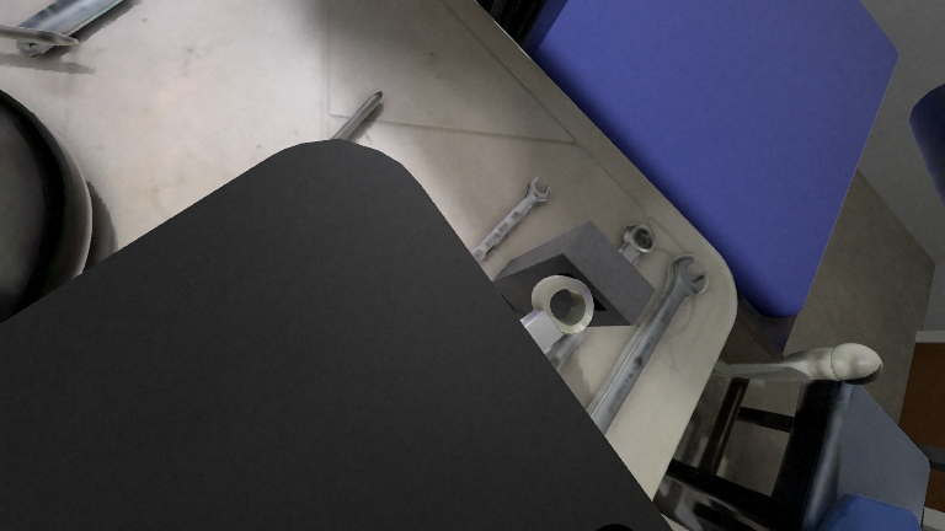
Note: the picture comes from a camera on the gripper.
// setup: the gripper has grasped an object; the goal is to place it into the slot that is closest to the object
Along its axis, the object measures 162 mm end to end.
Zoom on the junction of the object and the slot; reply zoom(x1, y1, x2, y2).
zoom(490, 190, 700, 400)
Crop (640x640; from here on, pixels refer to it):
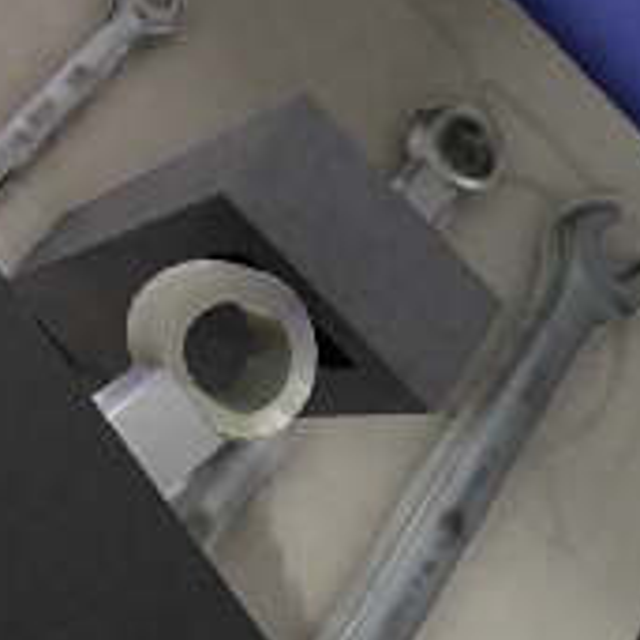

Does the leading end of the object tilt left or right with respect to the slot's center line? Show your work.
Leading end at (287, 296)
20 mm back along its center line: (174, 389)
If it were straight, that would be at (204, 409)
The difference has a component of 36.3 px left
At about 8.25 px/mm, that's 36.3 / 8.25 = 4.4 mm
Its back end leans asin(4.4 / 20) = 13° that way, so its leading end points right
So: Right

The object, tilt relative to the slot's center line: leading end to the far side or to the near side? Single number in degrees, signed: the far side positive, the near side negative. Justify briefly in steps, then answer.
If it were straight, the object would be seen about 60° from end-on
It's seen about 67° from end-on
Its back end leans 67 - 60 = 7° to the far side, so its leading end points to the near side
So: -7

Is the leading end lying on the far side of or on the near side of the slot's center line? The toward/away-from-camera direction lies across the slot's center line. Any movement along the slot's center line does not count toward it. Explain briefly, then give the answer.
Leading end at (287, 296), slot at (278, 311)
Gap along the axis ≈ 6.6 mm
Pushed straight in, it lands at (313, 261)
Its miss has a component of 60.7 px to the near side
Scale that way ≈ 3.63 px/mm
Offset = 60.7 / 3.63 = 16.7 mm
So: Near side
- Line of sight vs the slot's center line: 61 degrees
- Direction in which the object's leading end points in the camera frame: [0.79, -0.58, 0.19]
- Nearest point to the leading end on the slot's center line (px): (255, 343)
